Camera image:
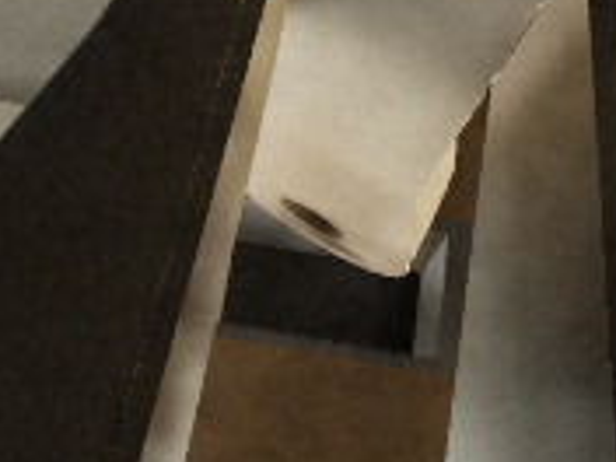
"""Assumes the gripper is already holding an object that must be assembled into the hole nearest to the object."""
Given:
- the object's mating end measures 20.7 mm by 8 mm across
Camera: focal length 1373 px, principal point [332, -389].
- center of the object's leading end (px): [324, 202]
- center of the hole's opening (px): [332, 275]
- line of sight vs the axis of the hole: 9 degrees
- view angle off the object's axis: 11 degrees
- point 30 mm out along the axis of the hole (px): [347, 228]
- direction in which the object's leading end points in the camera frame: [-0.07, 0.56, 0.83]
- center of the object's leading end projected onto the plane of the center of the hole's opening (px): [316, 238]
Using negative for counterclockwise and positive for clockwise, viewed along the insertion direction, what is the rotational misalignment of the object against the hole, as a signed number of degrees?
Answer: +21°
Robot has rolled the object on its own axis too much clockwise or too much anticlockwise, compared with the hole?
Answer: clockwise
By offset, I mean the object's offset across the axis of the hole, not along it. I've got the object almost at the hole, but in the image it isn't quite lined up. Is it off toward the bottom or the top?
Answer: top
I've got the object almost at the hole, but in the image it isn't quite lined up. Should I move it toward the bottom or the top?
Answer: bottom
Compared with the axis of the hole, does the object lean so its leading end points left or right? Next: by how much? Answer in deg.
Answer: 1 degree left
